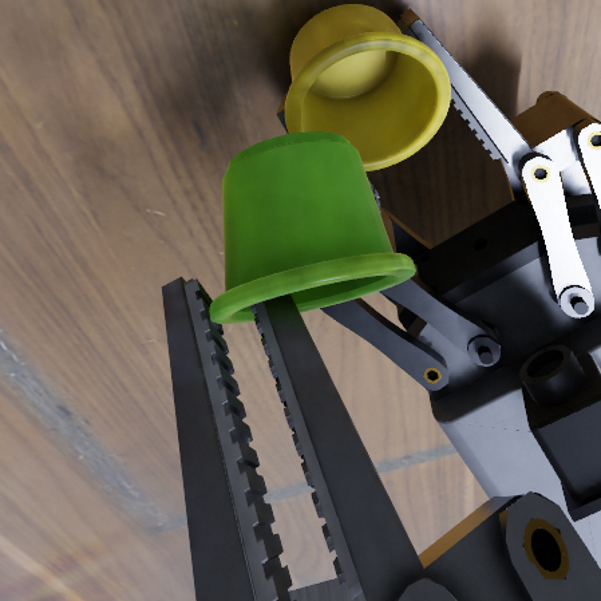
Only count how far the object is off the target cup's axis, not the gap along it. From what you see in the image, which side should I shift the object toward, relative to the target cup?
The right

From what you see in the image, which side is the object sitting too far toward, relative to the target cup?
The left

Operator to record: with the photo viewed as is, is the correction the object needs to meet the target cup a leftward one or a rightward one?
Rightward

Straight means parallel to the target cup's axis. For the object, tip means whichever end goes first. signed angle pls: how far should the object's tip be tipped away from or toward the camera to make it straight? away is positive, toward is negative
+23.9°

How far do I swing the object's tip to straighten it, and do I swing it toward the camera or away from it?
23.9°, away from the camera

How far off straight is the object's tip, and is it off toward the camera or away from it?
23.9°, toward the camera
